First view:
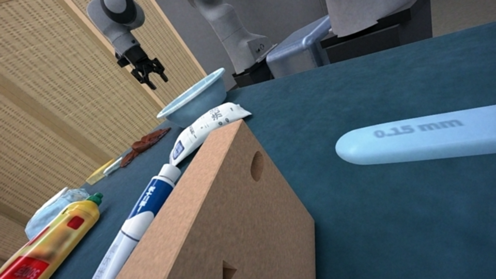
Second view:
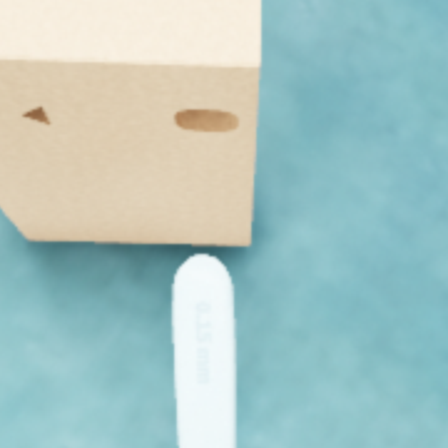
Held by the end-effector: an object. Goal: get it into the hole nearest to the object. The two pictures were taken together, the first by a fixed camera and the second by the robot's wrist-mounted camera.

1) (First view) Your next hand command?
Tilt the object's back end 7 degrees up in the image and 7 degrees towards the camera, pivoting on its leading end. Then guide it straight in.
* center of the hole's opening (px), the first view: (257, 165)
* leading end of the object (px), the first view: (335, 149)
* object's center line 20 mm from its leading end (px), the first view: (406, 141)
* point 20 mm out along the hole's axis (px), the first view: (299, 156)
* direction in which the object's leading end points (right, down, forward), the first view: [-0.89, 0.15, 0.43]
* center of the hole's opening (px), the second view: (206, 121)
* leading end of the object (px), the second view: (202, 255)
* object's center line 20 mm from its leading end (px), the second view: (203, 337)
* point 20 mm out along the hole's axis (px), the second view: (205, 200)
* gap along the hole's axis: 33.4 mm
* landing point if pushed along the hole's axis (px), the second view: (205, 121)
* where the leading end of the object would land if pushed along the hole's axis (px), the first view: (257, 166)
